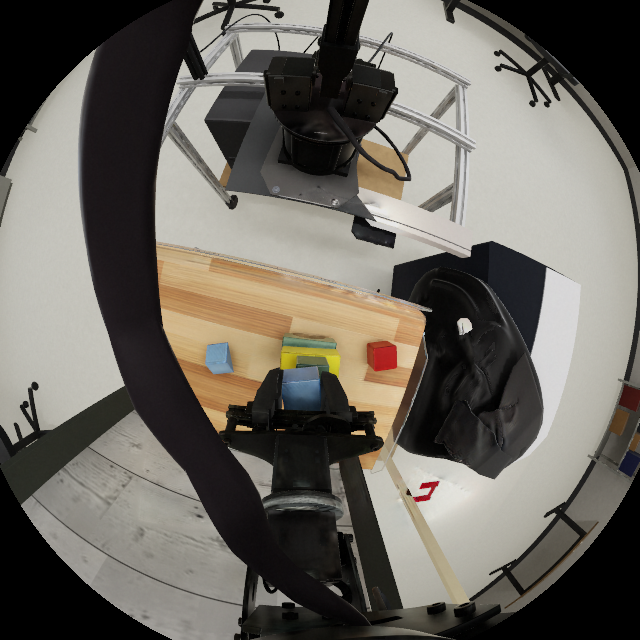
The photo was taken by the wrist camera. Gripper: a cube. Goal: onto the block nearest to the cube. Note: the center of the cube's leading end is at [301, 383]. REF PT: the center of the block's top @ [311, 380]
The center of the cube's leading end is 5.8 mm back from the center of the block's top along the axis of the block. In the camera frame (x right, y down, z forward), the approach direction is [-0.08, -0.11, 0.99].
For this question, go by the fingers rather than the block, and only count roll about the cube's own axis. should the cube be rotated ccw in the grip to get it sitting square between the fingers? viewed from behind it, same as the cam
no

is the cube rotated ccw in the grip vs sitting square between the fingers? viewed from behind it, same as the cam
yes

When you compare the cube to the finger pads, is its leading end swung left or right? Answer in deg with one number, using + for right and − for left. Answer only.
0

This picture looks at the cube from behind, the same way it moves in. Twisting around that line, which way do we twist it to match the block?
Clockwise.

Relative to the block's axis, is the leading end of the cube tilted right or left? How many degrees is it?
0 deg

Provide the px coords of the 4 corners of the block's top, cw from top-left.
[296, 363], [329, 365], [327, 396], [294, 394]

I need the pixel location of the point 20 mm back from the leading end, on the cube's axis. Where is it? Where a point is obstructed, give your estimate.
[302, 392]

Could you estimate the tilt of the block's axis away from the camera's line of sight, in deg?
21 deg

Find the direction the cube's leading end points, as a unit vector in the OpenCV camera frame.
[-0.08, -0.13, 0.99]

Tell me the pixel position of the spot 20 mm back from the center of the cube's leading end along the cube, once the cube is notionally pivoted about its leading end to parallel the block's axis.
[301, 392]

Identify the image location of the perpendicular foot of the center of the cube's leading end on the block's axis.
[312, 382]

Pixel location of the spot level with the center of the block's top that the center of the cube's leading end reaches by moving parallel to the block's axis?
[301, 380]
